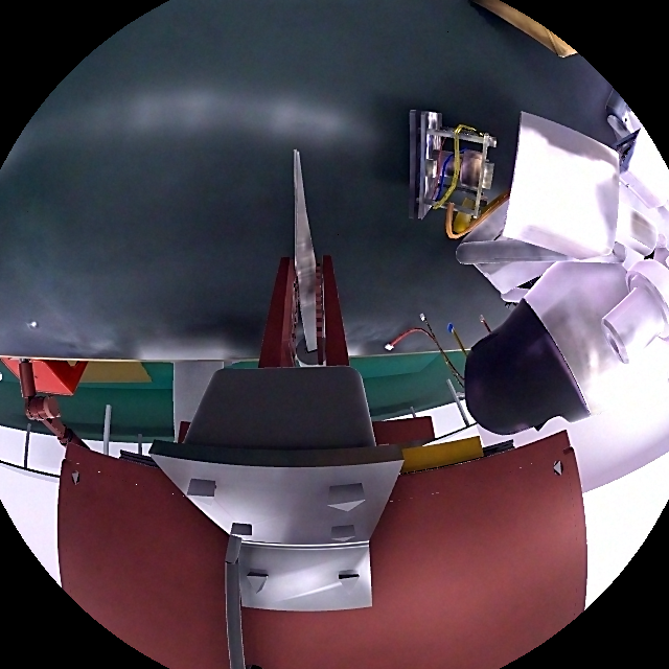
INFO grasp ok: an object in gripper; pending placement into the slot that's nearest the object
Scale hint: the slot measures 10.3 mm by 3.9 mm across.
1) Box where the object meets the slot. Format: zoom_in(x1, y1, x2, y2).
zoom_in(250, 280, 360, 390)
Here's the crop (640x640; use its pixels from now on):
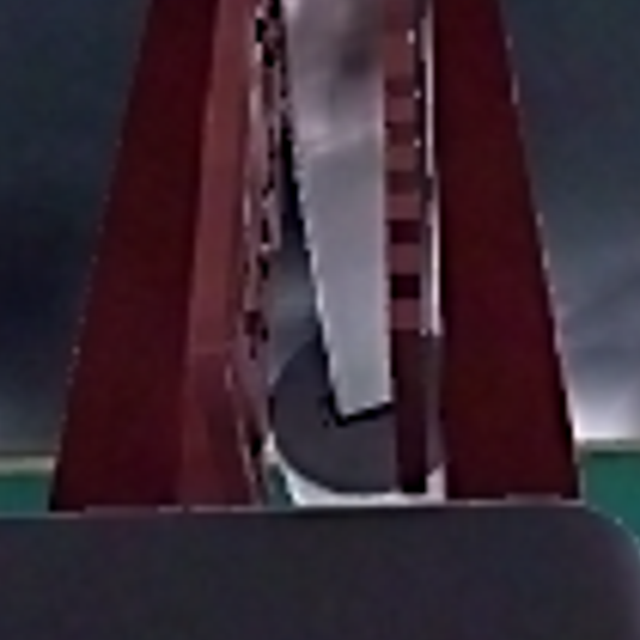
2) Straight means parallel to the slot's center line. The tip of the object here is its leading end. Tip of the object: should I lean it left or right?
Right.
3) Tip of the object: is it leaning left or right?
Left.
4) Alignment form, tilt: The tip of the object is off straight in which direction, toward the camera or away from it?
The tip is off straight by 3° away from the camera.
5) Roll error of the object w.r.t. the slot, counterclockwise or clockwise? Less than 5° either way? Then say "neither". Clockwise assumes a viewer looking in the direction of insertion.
Counterclockwise
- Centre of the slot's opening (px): [370, 403]
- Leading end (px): [373, 397]
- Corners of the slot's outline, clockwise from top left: [323, 398], [412, 380], [417, 409], [328, 427]
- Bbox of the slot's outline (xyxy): [323, 380, 417, 427]
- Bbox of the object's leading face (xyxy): [335, 378, 411, 417]
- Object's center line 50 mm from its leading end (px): [349, 124]
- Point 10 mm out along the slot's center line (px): [359, 358]
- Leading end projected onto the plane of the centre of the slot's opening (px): [375, 404]
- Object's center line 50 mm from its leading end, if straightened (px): [305, 106]
